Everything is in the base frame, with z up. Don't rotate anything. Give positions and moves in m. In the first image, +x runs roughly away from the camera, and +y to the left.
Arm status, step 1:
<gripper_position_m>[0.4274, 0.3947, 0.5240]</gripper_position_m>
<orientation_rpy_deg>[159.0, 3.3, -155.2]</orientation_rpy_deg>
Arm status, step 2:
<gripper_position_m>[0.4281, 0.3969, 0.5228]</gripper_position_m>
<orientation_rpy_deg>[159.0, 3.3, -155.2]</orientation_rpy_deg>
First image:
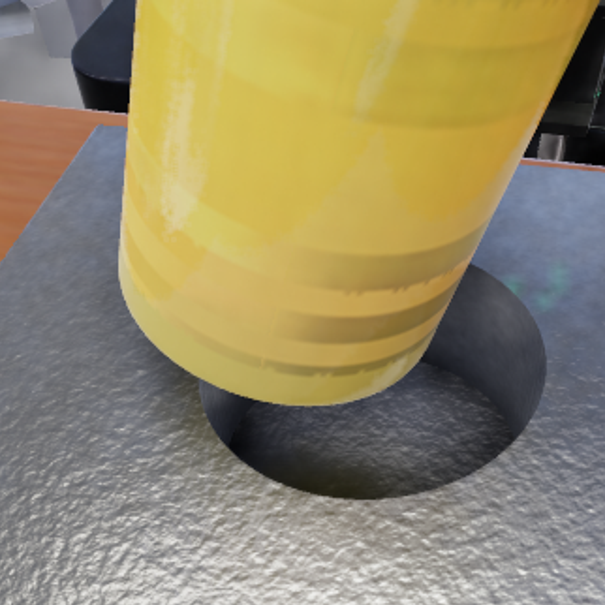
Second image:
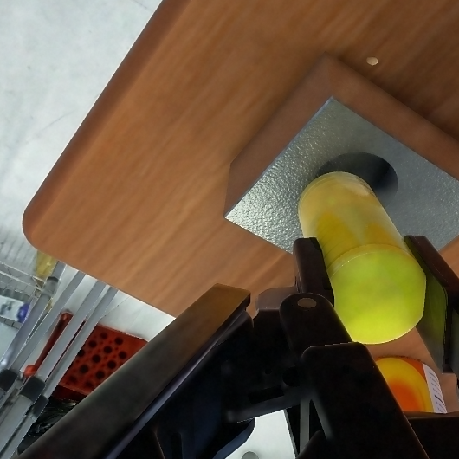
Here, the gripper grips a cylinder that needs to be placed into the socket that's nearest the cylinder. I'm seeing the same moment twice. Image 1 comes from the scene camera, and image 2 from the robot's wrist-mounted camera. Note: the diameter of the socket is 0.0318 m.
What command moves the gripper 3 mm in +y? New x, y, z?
[0.4281, 0.3999, 0.5228]
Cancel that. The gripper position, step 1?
[0.4274, 0.3947, 0.5240]
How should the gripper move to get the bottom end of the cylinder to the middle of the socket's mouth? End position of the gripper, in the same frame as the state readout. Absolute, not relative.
[0.4245, 0.3885, 0.5176]
